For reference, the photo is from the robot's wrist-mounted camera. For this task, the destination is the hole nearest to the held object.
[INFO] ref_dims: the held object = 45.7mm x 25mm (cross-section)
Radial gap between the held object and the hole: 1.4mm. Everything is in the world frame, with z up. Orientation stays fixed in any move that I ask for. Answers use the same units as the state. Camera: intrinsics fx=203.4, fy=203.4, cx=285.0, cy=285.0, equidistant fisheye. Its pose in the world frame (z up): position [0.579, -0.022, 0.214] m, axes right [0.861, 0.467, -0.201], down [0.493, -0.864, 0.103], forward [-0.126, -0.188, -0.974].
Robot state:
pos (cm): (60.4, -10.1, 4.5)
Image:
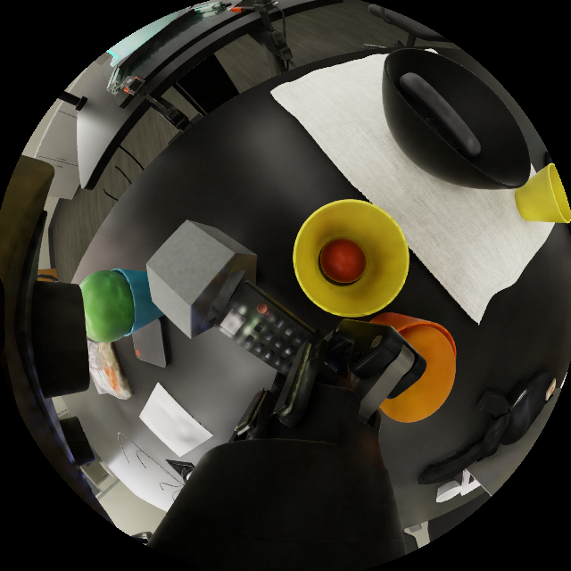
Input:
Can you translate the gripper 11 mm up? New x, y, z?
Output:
(60.4, -10.1, 5.6)
